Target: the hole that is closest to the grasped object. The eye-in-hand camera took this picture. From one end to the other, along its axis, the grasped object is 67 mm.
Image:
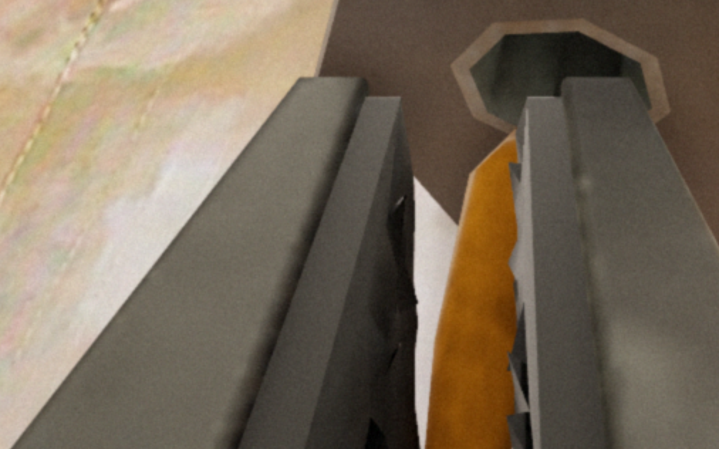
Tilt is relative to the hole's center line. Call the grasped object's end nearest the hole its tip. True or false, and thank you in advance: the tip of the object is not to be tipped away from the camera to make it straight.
False

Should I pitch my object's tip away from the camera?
Yes.

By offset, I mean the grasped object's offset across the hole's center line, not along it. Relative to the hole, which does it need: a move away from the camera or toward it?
toward

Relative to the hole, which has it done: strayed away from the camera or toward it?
away

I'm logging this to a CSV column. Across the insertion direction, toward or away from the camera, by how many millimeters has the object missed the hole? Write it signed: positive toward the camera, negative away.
-3.6

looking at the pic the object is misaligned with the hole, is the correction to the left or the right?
to the right

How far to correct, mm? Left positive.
-2.1 mm

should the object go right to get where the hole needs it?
yes
